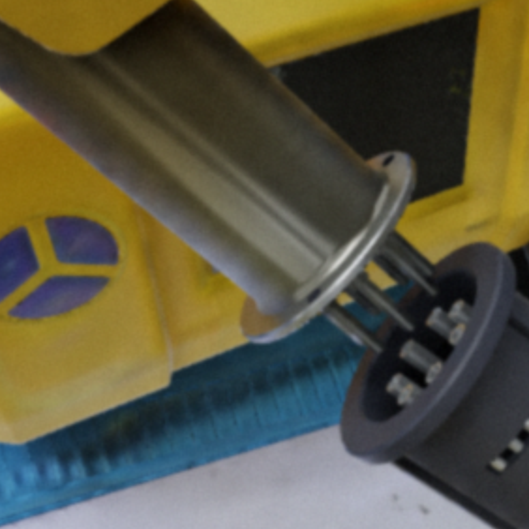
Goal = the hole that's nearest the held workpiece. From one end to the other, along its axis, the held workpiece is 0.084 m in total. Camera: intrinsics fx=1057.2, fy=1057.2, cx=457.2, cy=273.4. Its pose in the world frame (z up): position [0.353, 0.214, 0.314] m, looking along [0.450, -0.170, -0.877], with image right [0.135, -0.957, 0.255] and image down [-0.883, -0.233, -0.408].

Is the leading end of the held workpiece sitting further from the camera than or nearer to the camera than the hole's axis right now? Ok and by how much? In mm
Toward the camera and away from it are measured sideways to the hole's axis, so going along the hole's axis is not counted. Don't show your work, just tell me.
6 mm further
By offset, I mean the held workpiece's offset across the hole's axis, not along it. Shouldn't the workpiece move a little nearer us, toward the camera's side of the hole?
Yes
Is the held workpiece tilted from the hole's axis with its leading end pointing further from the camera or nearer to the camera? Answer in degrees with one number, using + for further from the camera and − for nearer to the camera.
4
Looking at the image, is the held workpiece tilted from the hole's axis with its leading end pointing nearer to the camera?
no
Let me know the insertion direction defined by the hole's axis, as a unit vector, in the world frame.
[-0.23, -0.91, -0.33]
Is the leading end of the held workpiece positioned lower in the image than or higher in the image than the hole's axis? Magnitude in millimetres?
2 mm higher
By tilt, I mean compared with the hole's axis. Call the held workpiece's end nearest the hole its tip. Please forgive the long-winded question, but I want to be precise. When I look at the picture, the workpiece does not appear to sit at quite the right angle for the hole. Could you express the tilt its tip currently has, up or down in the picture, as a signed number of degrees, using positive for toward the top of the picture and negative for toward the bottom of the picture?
-6°
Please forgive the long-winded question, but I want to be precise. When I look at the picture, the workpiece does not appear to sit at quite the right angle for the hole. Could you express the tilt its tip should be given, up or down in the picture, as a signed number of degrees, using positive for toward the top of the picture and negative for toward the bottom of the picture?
+6°
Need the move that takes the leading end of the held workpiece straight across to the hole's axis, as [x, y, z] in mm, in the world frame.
[-5.1, -0.3, 4.5]
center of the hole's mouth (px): (416, 343)
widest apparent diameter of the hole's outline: 179 px
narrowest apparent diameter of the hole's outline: 61 px
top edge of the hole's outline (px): (467, 270)
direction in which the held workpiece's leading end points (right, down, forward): [0.67, 0.63, 0.40]
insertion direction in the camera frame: [0.76, 0.56, 0.34]
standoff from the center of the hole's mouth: 1 mm
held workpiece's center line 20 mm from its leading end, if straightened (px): (271, 219)
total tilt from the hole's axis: 7°
